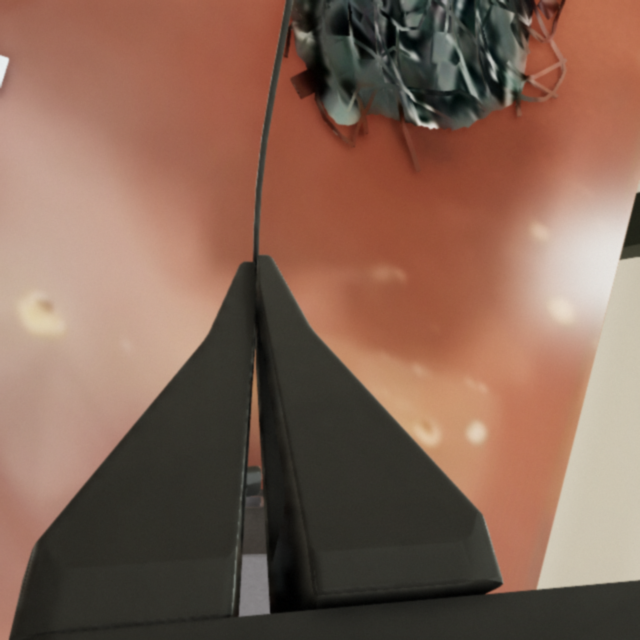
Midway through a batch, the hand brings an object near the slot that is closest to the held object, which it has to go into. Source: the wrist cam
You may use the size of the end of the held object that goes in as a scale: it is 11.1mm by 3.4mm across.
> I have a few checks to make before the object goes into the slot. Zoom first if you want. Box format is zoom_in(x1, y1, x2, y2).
zoom_in(190, 450, 290, 550)
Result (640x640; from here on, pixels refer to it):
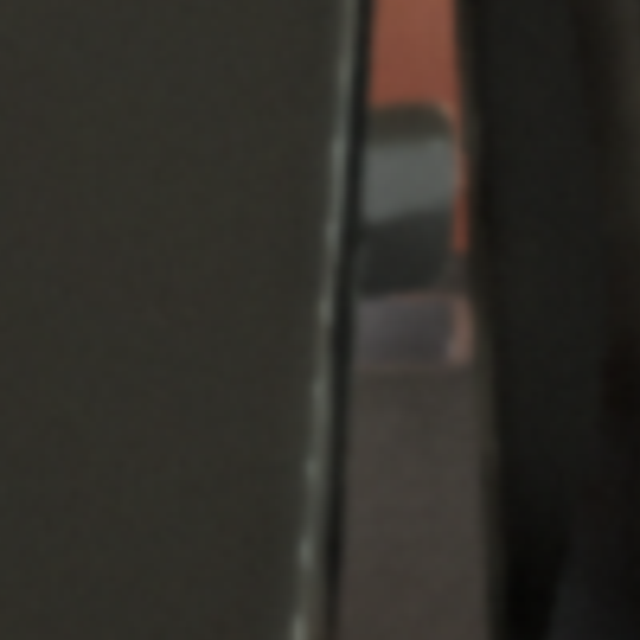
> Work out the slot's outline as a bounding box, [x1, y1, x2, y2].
[197, 298, 455, 367]
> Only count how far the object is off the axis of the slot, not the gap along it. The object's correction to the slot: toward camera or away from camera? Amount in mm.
Toward camera, 1.6 mm.
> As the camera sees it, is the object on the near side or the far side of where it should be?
the far side
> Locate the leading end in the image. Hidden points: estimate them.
(336, 284)
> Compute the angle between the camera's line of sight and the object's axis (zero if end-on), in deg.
40 degrees
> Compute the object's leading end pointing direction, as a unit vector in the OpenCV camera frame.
[-0.14, 0.86, 0.49]
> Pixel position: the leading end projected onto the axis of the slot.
(329, 307)
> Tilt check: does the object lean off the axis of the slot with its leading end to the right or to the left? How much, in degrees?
left, 3 degrees
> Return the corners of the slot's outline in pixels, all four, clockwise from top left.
(205, 301), (455, 298), (453, 363), (197, 367)
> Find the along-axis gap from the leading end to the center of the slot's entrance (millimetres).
1.5 mm
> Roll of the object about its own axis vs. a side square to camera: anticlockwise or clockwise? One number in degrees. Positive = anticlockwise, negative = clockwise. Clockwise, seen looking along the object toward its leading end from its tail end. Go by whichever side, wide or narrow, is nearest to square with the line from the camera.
11
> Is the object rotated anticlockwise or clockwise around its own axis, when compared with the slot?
anticlockwise
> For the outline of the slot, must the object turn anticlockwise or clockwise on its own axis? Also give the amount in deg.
clockwise, 10 degrees
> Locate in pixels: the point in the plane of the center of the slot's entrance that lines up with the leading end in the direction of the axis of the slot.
(336, 309)
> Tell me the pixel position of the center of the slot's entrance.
(328, 332)
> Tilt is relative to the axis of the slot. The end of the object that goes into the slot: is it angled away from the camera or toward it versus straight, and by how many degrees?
Away from the camera, 10°
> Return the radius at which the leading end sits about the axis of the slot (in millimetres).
1.6 mm
